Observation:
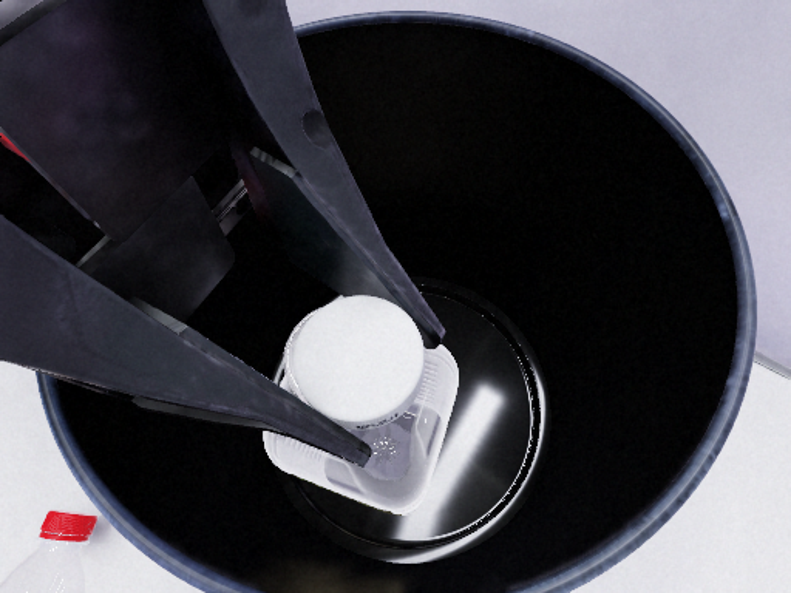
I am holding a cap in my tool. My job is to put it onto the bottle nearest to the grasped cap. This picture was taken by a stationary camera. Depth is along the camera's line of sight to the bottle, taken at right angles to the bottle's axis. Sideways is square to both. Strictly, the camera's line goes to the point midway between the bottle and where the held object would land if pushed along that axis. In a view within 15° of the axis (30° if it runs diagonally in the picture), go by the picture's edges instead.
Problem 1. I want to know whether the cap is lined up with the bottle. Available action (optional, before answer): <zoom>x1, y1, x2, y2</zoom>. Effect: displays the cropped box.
<zoom>190, 210, 500, 520</zoom>
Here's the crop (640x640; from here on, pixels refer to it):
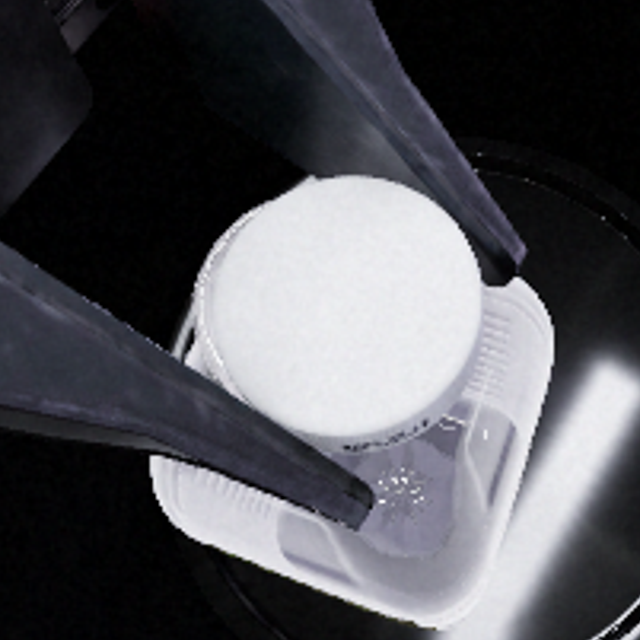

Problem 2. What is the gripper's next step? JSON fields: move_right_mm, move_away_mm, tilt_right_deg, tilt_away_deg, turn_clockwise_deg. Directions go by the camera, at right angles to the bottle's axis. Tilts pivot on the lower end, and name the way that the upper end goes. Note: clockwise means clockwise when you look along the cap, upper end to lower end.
{"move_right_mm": -5.3, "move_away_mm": 8.6, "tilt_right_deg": 0, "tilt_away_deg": 0, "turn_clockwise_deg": 0}

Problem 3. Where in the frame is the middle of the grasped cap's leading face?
(356, 322)

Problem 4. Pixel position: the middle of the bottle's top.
(304, 290)

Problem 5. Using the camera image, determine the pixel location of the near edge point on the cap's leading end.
(408, 440)

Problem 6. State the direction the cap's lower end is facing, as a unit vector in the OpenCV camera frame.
[0.06, 0.44, 0.89]

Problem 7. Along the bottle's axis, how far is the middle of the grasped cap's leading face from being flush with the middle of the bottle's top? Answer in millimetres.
0.3 mm

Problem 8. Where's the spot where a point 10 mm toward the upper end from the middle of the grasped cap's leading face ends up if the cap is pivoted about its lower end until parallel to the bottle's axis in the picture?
(348, 301)

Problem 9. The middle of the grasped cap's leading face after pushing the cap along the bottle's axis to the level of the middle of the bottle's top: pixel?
(356, 323)

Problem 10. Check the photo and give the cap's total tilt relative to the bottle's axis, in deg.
0 deg
